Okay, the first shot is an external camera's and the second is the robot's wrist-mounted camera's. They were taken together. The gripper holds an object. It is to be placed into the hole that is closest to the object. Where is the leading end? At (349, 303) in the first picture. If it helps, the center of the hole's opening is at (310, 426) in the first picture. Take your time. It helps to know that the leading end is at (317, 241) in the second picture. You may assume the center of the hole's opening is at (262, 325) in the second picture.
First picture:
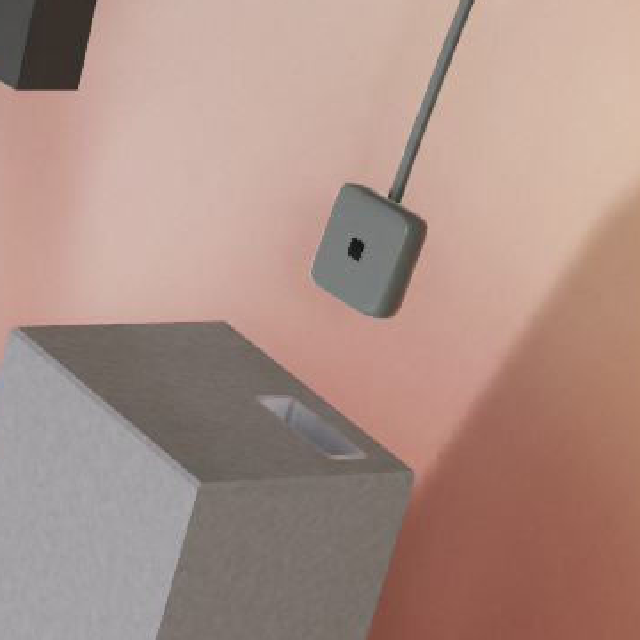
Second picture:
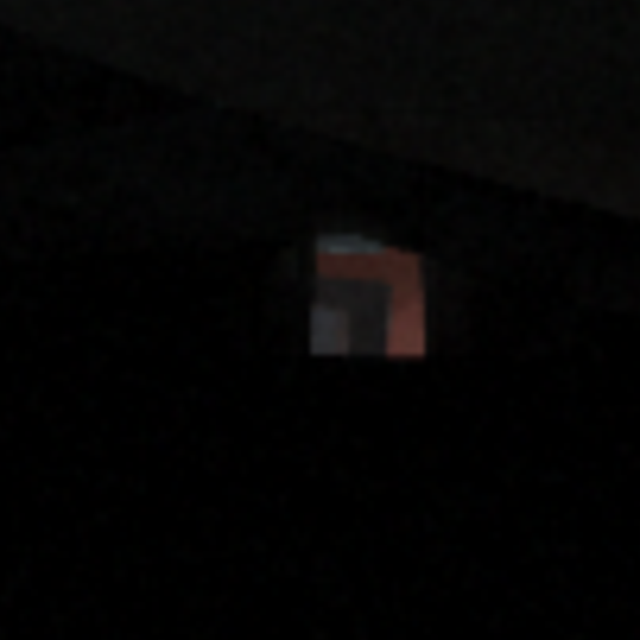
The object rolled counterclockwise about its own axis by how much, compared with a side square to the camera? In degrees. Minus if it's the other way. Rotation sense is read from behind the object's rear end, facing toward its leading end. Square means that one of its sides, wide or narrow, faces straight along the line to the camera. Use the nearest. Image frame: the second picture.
3
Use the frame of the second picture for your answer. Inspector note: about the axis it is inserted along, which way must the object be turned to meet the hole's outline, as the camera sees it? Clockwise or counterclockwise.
clockwise
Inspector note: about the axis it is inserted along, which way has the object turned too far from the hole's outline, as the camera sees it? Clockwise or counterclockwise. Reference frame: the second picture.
counterclockwise
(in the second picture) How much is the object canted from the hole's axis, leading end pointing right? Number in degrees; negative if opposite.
2
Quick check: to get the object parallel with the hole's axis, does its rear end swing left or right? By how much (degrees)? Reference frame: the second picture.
right, 2 degrees
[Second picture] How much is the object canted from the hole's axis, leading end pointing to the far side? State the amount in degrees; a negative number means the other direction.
-8
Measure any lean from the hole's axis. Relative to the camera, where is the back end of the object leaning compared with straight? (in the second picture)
Away from the camera
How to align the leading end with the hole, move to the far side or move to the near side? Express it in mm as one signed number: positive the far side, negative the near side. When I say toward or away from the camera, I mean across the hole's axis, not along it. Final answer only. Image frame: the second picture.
2
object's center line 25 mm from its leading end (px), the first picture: (438, 66)
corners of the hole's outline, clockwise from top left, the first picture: (258, 399), (293, 398), (364, 454), (328, 455)
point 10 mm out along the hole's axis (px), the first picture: (336, 336)
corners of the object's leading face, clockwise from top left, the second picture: (245, 222), (390, 229), (390, 260), (243, 253)
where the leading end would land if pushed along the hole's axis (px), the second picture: (300, 356)
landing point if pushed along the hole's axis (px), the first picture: (308, 442)
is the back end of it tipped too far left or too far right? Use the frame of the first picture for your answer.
right
